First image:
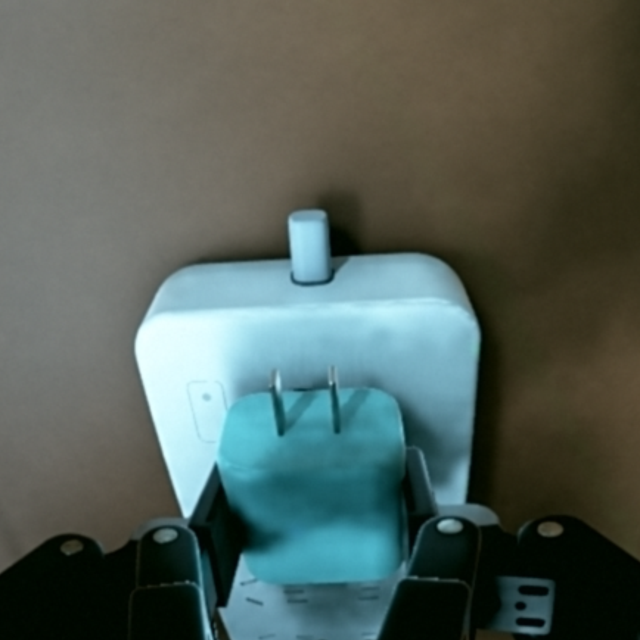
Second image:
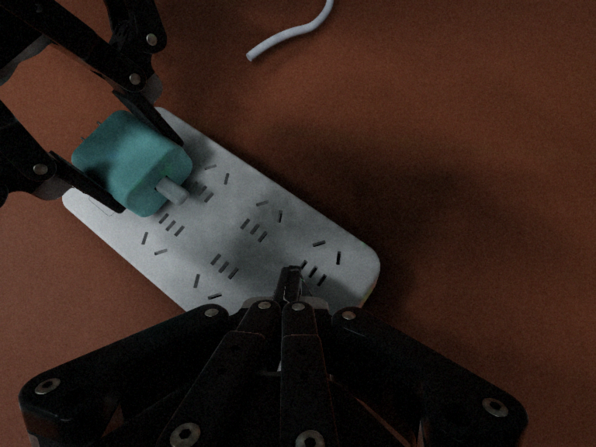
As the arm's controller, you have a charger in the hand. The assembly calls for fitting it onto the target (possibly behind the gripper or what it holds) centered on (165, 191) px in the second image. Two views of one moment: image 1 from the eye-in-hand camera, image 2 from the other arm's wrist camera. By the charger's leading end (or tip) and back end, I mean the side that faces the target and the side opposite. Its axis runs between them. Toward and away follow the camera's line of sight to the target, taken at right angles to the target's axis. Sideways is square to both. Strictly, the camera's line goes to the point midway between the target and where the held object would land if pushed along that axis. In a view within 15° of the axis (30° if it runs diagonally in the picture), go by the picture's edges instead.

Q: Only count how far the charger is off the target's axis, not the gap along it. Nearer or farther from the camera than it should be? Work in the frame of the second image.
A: farther
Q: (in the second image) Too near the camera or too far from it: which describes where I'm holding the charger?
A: Too far from it.
